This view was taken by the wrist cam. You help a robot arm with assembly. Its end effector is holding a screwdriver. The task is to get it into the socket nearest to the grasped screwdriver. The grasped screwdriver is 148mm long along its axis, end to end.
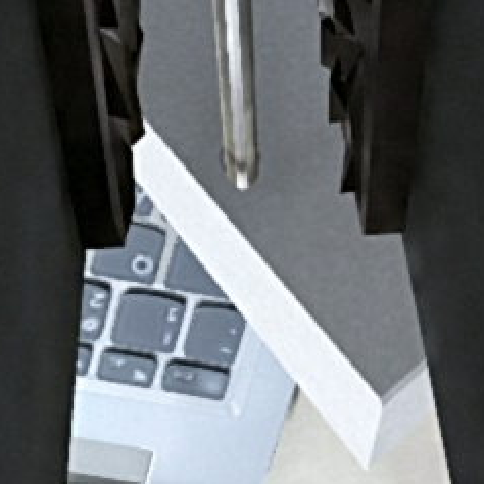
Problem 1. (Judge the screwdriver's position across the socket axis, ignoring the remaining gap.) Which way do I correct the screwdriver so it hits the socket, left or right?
left
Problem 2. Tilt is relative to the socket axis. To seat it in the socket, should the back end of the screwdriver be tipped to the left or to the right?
right
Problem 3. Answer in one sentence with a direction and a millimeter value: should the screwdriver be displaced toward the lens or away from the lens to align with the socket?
It should be displaced 7.8 mm away from the lens.
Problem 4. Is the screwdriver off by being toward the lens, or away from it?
Toward the lens, 7.8 mm.
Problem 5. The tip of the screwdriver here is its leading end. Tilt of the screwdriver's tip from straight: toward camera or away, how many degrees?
Away, 5°
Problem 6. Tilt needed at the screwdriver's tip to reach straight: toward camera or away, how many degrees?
Toward, 5°
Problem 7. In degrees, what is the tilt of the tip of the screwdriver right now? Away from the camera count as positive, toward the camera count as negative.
+5°
